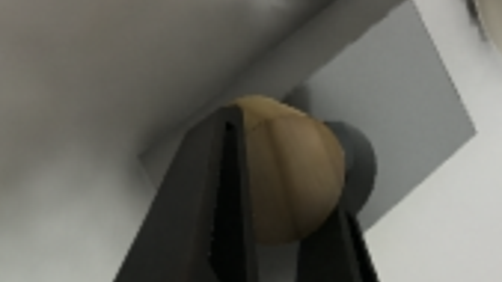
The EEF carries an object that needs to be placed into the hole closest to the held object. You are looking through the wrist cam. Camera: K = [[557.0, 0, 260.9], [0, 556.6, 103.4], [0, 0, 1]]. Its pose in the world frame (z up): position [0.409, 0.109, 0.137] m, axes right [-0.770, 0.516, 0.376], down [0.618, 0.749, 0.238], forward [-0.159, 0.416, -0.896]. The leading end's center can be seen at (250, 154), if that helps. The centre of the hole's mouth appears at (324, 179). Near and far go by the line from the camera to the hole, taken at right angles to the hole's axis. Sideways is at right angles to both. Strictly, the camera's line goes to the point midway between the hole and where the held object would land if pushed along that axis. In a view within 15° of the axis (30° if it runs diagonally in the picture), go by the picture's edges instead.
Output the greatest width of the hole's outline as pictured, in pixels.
122
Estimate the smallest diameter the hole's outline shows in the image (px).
99
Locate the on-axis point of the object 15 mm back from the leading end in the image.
(274, 172)
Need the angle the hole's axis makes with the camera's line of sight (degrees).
36.1
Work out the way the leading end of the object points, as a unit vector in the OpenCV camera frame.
[-0.40, -0.20, 0.89]
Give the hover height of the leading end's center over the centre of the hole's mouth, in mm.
1.3
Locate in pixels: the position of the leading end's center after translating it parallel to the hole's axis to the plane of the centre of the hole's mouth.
(248, 153)
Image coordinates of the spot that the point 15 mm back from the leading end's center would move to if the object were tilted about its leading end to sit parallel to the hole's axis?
(272, 174)
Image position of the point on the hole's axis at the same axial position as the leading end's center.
(326, 181)
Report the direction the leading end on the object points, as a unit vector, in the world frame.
[0.04, 0.01, -1.00]
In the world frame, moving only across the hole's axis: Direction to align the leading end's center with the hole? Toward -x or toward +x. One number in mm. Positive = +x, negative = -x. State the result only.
-12.9
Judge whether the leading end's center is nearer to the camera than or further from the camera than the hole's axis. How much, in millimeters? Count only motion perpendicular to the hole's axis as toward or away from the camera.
24.3 mm nearer
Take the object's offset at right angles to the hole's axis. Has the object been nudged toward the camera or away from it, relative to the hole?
Toward it
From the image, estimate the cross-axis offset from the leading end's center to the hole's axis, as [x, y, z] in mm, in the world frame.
[-12.9, 21.9, 0.0]
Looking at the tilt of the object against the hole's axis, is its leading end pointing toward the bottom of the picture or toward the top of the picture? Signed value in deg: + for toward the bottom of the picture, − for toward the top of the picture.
2.5
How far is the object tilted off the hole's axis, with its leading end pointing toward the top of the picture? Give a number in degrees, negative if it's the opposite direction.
-2.5
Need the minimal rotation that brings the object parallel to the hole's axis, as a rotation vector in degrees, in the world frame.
[-1, 2, 0]
